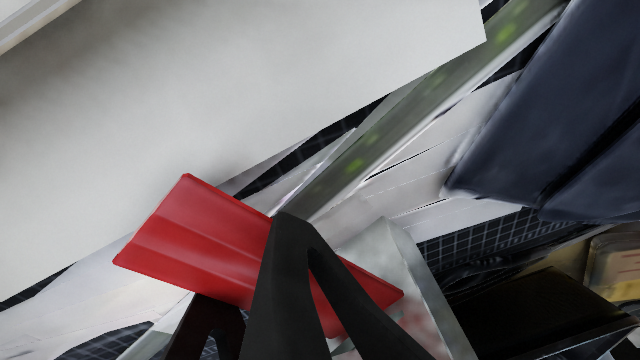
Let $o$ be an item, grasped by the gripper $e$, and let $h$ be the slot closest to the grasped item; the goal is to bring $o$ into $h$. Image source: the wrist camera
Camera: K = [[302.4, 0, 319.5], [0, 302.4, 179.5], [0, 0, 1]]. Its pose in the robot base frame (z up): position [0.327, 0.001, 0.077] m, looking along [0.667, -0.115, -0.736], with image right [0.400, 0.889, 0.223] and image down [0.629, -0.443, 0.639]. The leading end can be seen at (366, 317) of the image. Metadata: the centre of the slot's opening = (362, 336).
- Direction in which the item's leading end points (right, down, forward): [0.72, 0.50, 0.49]
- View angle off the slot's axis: 37.0 deg
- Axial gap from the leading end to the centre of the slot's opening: 1 mm
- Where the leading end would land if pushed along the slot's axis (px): (367, 317)
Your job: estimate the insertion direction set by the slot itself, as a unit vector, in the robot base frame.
[0.94, 0.35, 0.00]
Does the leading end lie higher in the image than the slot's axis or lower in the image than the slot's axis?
Higher
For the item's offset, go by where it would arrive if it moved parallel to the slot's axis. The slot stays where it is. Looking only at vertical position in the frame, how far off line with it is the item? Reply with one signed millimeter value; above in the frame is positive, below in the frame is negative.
+8 mm
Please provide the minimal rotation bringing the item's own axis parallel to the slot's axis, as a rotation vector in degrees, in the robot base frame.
[-2, 6, -1]
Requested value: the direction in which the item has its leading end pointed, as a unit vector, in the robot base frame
[0.93, 0.36, 0.12]
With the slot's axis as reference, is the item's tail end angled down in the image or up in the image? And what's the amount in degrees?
Up, 5.0 deg
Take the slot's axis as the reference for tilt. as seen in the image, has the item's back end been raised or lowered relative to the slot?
it's been raised.
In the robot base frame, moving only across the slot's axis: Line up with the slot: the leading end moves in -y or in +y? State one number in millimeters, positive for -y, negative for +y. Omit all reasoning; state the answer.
5
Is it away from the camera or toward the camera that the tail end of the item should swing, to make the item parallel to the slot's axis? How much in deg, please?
Toward, 4.6 deg
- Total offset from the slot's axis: 8 mm
